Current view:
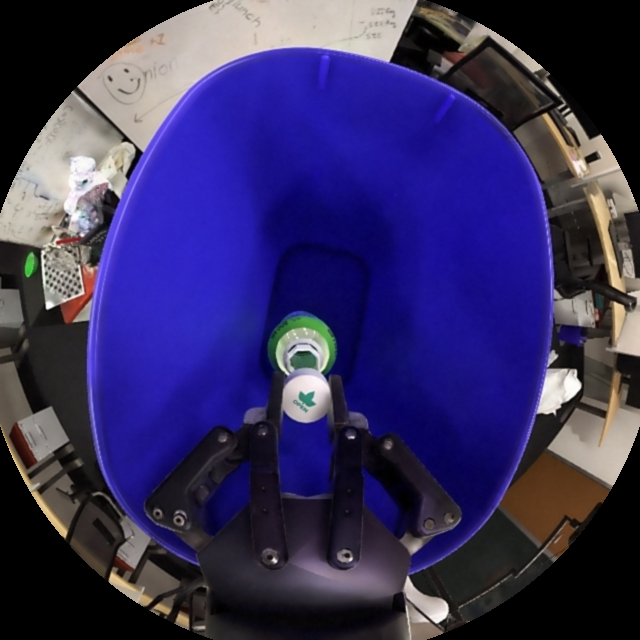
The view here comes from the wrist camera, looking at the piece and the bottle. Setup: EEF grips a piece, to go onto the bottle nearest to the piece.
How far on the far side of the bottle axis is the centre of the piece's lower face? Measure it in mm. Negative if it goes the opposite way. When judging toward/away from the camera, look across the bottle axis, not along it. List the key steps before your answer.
Leading end at (305, 389), bottle at (303, 364)
Gap along the axis ≈ 14.0 mm
Pushed straight on, it lands at (304, 383)
Its miss has a component of 18.3 px further from the camera
Scale that way ≈ 1.35 px/mm
Offset = 18.3 / 1.35 = 13.6 mm
Final answer: 13.6

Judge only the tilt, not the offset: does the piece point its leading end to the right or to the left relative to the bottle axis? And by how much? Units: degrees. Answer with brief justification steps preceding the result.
Leading end at (305, 389)
20 mm back along its center line: (306, 399)
If it were straight, that would be at (306, 401)
The difference has a component of 0.1 px to the left
At about 1.75 px/mm, that's 0.1 / 1.75 = 0.1 mm
Its back end leans asin(0.1 / 20) = 0° that way
Final answer: 0°
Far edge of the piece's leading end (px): (307, 410)
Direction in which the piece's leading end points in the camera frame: [-0.08, 0.02, 1.00]
